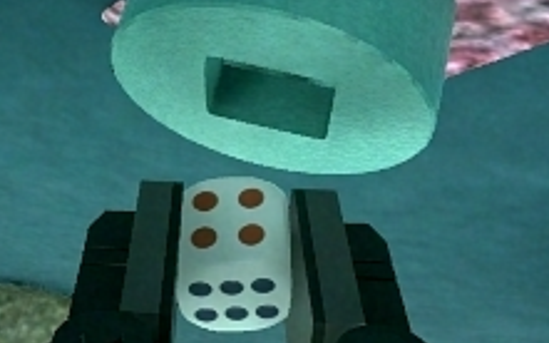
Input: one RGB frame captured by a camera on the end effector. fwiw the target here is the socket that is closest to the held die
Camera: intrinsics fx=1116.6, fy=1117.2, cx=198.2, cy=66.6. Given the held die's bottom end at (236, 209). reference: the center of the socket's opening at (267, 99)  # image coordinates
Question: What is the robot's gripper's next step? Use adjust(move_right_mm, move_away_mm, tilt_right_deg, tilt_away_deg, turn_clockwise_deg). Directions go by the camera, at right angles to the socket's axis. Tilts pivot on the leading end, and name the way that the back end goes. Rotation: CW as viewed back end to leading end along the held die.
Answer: adjust(0.3, 2.3, -10, 20, 9)
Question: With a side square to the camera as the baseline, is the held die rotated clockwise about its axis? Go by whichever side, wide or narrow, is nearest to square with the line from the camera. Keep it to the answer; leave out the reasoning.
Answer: no
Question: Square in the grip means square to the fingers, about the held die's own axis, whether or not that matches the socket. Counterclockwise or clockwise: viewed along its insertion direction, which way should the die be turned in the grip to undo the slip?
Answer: It should be turned clockwise in the grip.
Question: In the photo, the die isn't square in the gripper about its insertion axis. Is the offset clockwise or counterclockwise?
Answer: Counterclockwise
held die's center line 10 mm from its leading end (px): (234, 259)
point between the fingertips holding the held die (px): (235, 260)
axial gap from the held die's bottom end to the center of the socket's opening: 22 mm
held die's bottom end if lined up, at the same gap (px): (236, 215)
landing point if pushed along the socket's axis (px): (267, 93)
